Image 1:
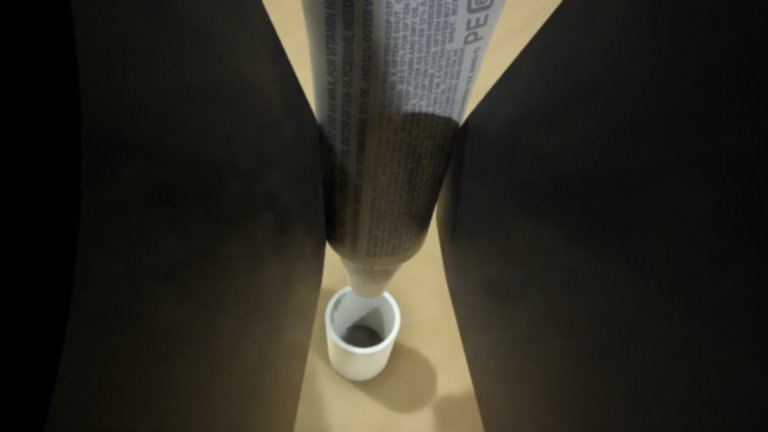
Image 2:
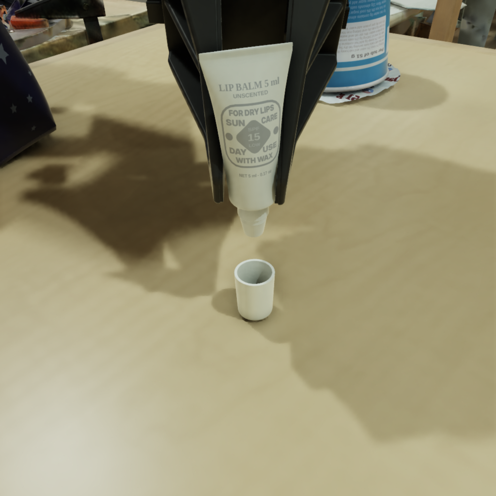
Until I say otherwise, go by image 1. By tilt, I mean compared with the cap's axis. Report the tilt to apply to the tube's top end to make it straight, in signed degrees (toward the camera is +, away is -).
+4.9°

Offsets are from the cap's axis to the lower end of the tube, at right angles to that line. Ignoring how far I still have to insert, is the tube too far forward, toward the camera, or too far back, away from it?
It's too far forward.

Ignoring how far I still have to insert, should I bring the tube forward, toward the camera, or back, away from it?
I should bring it back.
